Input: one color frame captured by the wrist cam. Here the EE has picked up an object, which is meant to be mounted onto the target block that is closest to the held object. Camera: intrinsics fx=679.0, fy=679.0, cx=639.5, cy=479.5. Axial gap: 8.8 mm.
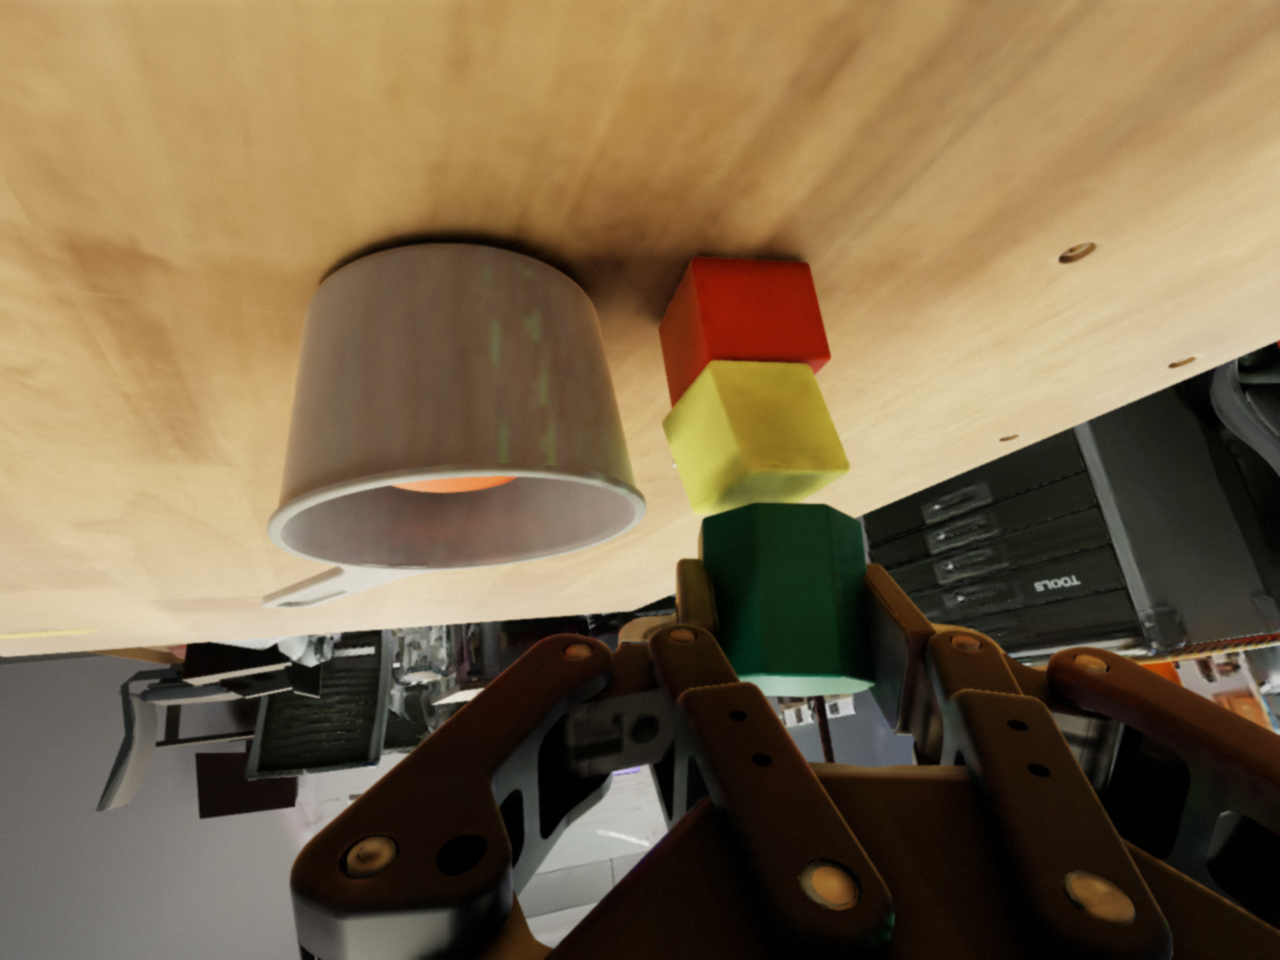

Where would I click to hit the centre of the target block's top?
(768, 496)
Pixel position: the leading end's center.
(775, 529)
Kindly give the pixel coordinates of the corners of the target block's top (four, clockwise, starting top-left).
(692, 517), (749, 474), (854, 473), (783, 513)
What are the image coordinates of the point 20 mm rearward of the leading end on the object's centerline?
(780, 610)
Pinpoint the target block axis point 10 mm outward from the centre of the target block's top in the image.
(775, 535)
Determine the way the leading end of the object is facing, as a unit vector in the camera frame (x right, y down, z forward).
[0.02, -0.92, 0.40]
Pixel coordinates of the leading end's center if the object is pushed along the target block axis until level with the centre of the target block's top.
(769, 495)
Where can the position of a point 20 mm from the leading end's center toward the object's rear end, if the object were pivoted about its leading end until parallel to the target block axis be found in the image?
(791, 611)
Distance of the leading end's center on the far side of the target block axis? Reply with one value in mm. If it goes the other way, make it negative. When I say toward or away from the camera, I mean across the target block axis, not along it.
-0.7
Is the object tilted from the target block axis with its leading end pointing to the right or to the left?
right
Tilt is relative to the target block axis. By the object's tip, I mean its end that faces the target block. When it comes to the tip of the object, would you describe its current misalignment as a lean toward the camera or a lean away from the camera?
Away
